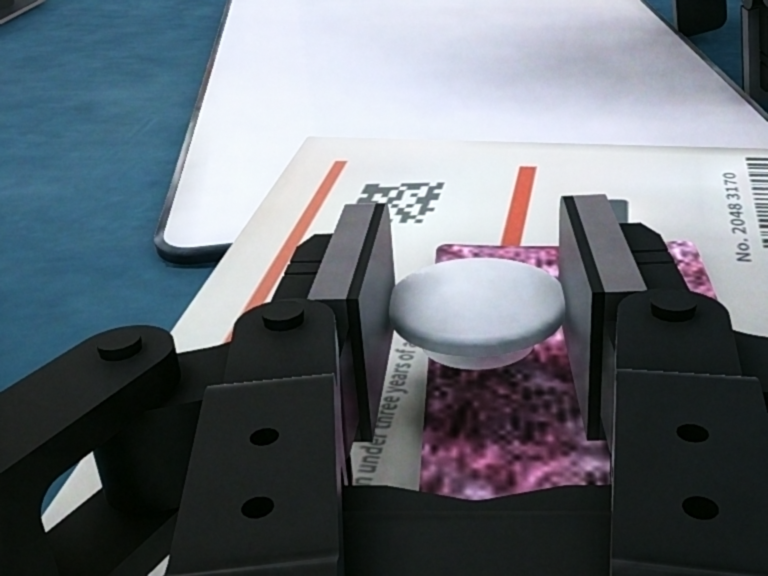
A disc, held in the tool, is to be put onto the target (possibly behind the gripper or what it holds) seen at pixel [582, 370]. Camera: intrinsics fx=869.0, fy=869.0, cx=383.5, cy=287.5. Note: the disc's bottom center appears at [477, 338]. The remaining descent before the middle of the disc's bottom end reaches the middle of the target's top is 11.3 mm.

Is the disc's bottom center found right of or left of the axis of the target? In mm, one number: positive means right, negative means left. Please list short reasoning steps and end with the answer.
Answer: Bottom at [477, 338], target at [582, 370]
Gap along the axis ≈ 11.3 mm
Pushed straight on, it lands at [478, 389]
Its miss has a component of 102.9 px left
Scale that way ≈ 5.79 px/mm
Offset = 102.9 / 5.79 = 17.8 mm
Final answer: -17.8

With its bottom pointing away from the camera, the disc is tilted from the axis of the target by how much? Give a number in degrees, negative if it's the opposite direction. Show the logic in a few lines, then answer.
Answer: Bottom at [477, 338]
10 mm back along its center line: [475, 285]
If it were straight, that would be at [476, 289]
The difference has a component of 5.0 px away from the camera
At about 3.56 px/mm, that's 5.0 / 3.56 = 1.4 mm
Its back end leans asin(1.4 / 10) = 8° that way, so its bottom points towards the camera
Final answer: -8

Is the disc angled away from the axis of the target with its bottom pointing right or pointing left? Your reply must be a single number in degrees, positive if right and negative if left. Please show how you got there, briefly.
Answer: Bottom at [477, 338]
10 mm back along its center line: [475, 285]
If it were straight, that would be at [476, 289]
The difference has a component of 1.0 px left
At about 6.24 px/mm, that's 1.0 / 6.24 = 0.2 mm
Its back end leans asin(0.2 / 10) = 1° that way, so its bottom points right
Final answer: 1

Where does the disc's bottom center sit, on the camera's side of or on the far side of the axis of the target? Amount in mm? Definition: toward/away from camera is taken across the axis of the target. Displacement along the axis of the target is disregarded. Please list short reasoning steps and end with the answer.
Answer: Bottom at [477, 338], target at [582, 370]
Gap along the axis ≈ 11.3 mm
Pushed straight on, it lands at [478, 389]
Its miss has a component of 23.3 px towards the camera
Scale that way ≈ 3.74 px/mm
Offset = 23.3 / 3.74 = 6.2 mm
Final answer: 6.2 mm to the camera's side
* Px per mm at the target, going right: 5.8
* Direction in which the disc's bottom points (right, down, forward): [0.08, 0.89, 0.44]
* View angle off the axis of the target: 50 degrees
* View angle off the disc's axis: 60 degrees
